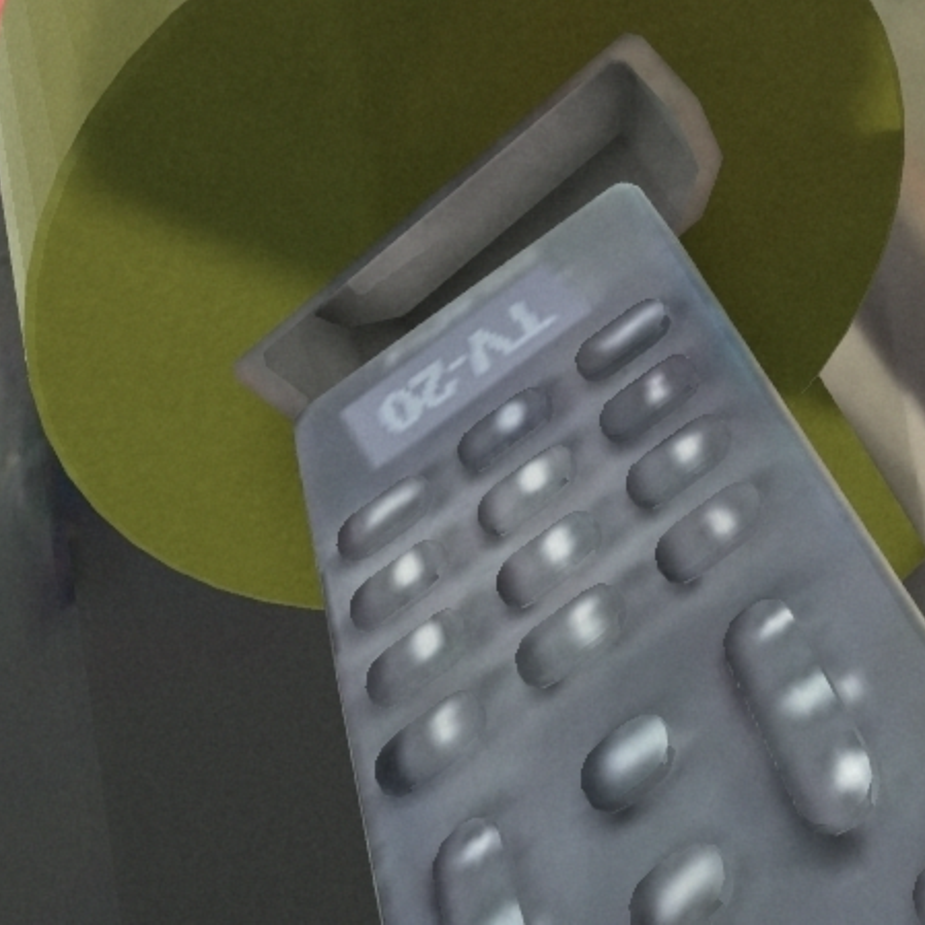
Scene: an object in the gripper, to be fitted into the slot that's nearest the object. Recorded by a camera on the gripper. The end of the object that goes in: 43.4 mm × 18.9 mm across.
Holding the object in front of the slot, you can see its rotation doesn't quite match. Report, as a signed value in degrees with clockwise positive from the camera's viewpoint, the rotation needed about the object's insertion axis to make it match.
-6 degrees
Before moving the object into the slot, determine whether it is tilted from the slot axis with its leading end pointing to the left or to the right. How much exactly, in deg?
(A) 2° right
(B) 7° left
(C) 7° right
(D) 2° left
A
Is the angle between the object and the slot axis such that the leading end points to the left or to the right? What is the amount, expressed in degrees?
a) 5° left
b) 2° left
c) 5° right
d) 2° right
d
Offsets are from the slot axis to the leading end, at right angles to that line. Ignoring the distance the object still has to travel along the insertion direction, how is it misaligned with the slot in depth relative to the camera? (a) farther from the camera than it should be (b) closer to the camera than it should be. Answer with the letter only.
a
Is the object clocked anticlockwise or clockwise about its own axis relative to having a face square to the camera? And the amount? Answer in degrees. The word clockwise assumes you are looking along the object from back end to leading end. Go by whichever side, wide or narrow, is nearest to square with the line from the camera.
15° anticlockwise
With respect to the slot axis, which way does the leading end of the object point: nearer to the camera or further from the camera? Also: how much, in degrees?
10° further
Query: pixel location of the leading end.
(507, 354)
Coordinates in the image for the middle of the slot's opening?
(502, 265)
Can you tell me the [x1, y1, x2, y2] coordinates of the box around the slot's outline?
[264, 67, 698, 427]
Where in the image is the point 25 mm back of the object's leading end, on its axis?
(566, 500)
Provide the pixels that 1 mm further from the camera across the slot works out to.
7.2
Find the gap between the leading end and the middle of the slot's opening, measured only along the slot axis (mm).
4
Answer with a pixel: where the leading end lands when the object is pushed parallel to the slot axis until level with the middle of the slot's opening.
(494, 328)
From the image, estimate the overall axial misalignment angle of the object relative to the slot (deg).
10
